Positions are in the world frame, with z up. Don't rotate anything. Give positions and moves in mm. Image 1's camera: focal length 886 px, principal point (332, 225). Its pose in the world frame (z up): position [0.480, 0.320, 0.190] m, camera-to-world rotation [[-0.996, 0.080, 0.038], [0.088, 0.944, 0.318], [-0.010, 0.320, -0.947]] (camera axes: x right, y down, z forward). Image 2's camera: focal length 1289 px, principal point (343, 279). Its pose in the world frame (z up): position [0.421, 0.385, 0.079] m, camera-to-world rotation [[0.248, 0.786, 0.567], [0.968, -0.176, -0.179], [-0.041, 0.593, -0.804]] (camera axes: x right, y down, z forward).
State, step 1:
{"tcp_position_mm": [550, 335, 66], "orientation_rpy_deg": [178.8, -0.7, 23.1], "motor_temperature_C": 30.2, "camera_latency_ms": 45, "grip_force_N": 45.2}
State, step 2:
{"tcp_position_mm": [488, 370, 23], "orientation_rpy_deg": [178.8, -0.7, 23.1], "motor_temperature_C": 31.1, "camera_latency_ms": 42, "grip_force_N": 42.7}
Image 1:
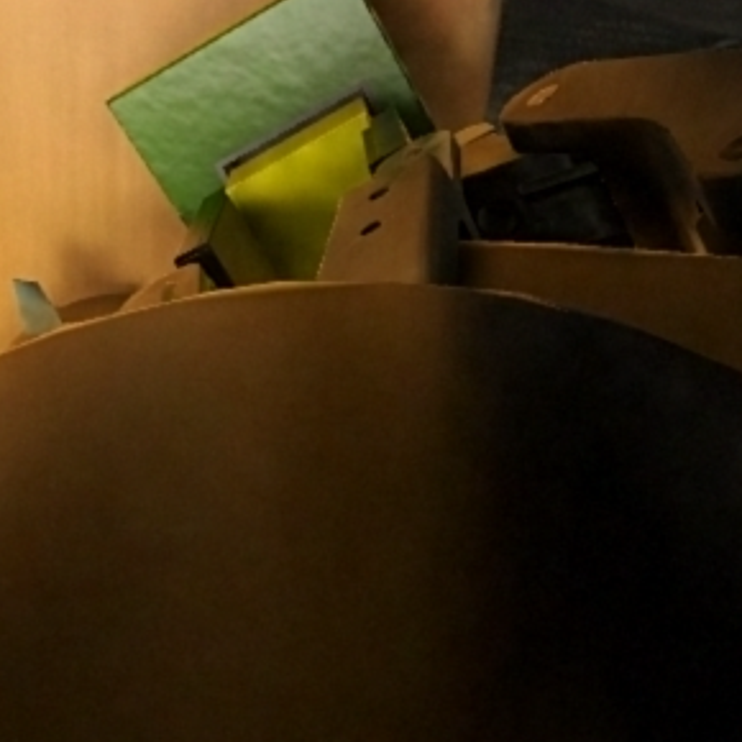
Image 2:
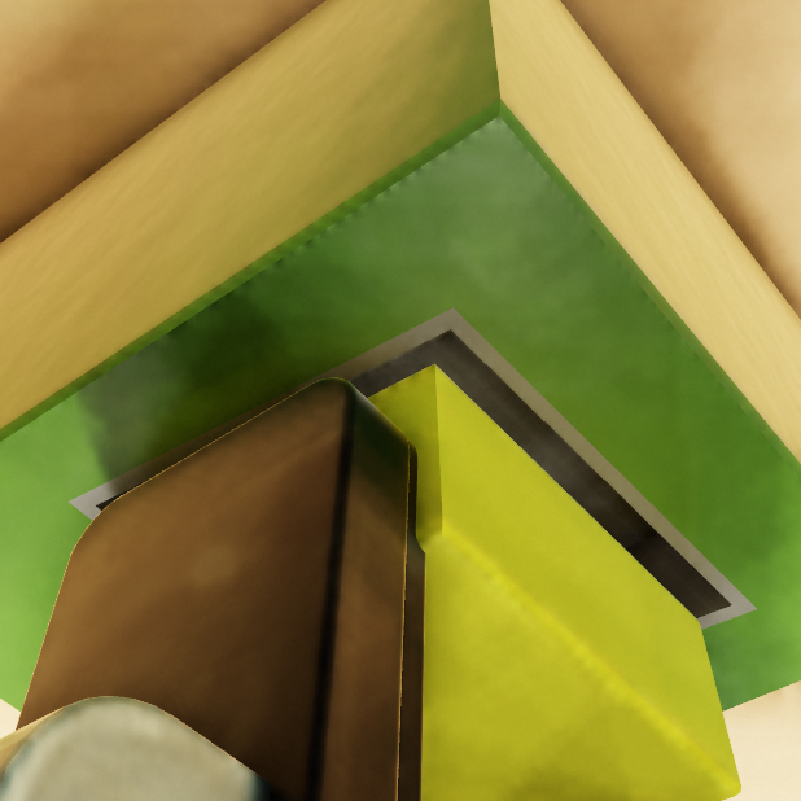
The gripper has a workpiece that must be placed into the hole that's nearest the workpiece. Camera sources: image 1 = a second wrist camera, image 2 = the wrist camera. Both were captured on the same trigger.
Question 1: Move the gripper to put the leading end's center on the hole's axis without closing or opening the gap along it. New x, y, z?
[488, 371, 23]

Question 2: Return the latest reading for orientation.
[178.8, -0.7, 23.1]
